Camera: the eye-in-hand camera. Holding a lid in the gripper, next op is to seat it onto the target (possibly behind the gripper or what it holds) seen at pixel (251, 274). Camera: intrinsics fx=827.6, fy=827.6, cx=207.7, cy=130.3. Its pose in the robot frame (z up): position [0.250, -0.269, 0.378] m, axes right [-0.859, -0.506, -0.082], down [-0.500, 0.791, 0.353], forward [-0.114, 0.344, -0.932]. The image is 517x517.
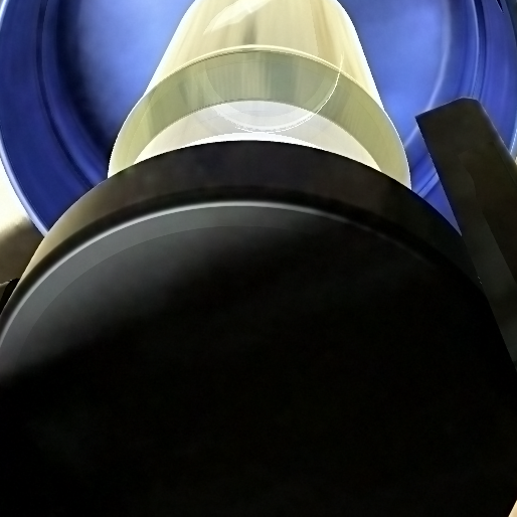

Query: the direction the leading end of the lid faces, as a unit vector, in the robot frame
[-0.01, -0.01, -1.00]
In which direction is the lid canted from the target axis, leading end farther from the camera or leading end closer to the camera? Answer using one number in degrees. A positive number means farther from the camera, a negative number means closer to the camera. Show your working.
Leading end at (253, 365)
10 mm back along its center line: (248, 433)
If it were straight, that would be at (249, 433)
The difference has a component of 0.3 px farther from the camera
At about 8.83 px/mm, that's 0.3 / 8.83 = 0.0 mm
Its rear end leans asin(0.0 / 10) = 0° that way
Answer: 0
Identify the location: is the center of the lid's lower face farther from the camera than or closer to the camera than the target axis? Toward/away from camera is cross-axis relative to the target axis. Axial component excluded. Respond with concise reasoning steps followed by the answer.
Leading end at (253, 365), target at (251, 274)
Gap along the axis ≈ 24.8 mm
Pushed straight on, it lands at (258, 247)
Its miss has a component of 27.0 px closer to the camera
Scale that way ≈ 6.7 px/mm
Offset = 27.0 / 6.7 = 4.0 mm
Answer: closer
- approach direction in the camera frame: [0.08, -0.35, 0.93]
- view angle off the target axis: 31°
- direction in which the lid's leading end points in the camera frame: [0.09, -0.36, 0.93]
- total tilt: 1°
